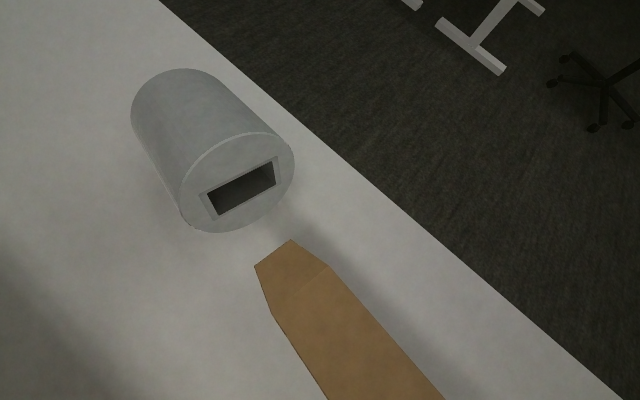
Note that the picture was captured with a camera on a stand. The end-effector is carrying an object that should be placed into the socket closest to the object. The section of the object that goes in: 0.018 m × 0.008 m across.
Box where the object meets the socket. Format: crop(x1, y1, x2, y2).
crop(120, 70, 450, 400)
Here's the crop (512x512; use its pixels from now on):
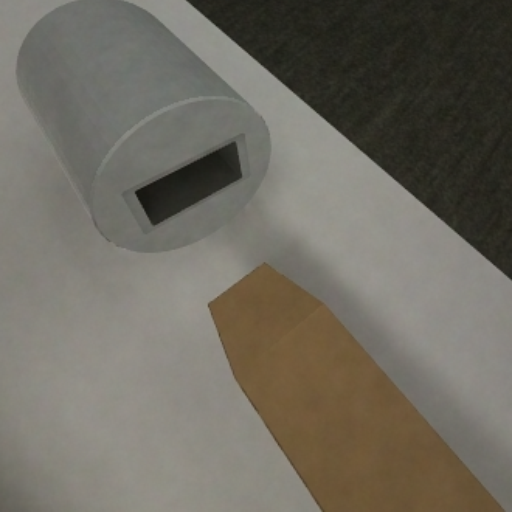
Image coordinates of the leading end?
(237, 284)
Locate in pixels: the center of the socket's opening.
(194, 183)
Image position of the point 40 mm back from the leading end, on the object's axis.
(397, 494)
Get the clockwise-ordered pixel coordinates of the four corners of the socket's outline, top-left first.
(134, 191), (235, 140), (242, 177), (152, 226)
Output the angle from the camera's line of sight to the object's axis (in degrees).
65°
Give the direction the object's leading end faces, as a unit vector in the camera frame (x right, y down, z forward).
[-0.63, -0.63, 0.45]
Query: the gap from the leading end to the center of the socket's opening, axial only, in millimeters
21.3 mm
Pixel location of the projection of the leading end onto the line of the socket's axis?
(253, 257)
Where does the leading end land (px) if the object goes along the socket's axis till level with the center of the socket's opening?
(181, 210)
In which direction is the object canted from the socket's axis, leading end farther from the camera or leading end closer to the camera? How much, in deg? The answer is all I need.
Closer, 1°
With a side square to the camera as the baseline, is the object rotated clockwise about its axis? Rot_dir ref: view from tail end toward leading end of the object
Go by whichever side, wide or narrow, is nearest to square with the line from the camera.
Yes
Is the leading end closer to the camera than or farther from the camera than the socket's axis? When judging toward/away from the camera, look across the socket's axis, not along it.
Farther
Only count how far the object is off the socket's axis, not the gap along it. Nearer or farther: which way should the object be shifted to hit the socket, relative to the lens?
Nearer
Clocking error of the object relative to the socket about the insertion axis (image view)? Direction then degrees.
CCW 5 deg
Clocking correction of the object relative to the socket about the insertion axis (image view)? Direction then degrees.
CW 5 deg
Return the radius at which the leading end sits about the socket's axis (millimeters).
6.9 mm
